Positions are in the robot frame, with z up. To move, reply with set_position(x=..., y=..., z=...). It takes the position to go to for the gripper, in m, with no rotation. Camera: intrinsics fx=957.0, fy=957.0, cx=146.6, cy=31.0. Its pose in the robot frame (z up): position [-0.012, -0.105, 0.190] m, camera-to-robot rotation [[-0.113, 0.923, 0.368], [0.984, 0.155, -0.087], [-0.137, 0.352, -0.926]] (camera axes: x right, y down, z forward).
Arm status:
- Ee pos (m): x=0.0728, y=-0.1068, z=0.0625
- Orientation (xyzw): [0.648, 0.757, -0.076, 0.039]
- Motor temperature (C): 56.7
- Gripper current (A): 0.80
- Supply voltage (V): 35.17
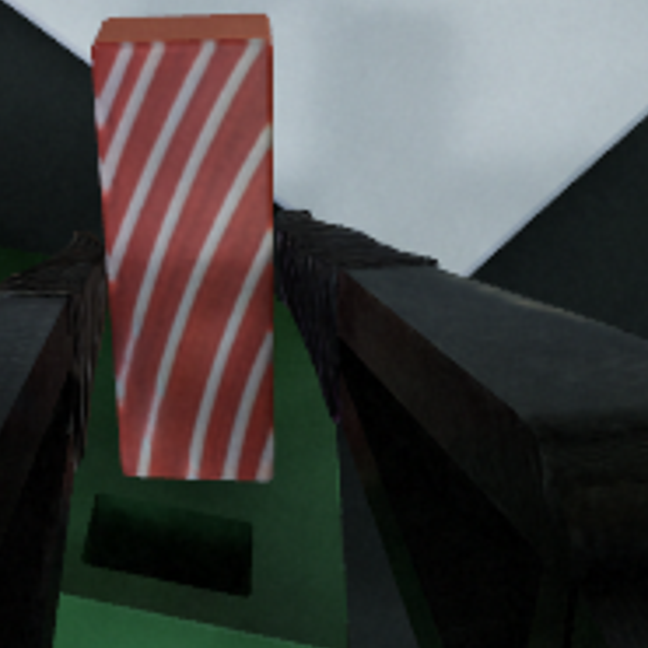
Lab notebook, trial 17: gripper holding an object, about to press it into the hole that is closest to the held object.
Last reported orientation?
[0.648, 0.757, -0.076, 0.039]

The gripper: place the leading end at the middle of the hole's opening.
set_position(x=0.0883, y=-0.1093, z=0.0666)

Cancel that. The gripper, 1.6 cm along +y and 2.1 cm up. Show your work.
Now at x=0.0728, y=-0.1068, z=0.0625
Move by x=0.0000, y=0.0160, z=0.0210
x: 0.0728 + 0.0000 = 0.0728
y: -0.1068 + 0.0160 = -0.0908
z: 0.0625 + 0.0210 = 0.0835
=> set_position(x=0.0728, y=-0.0908, z=0.0835)
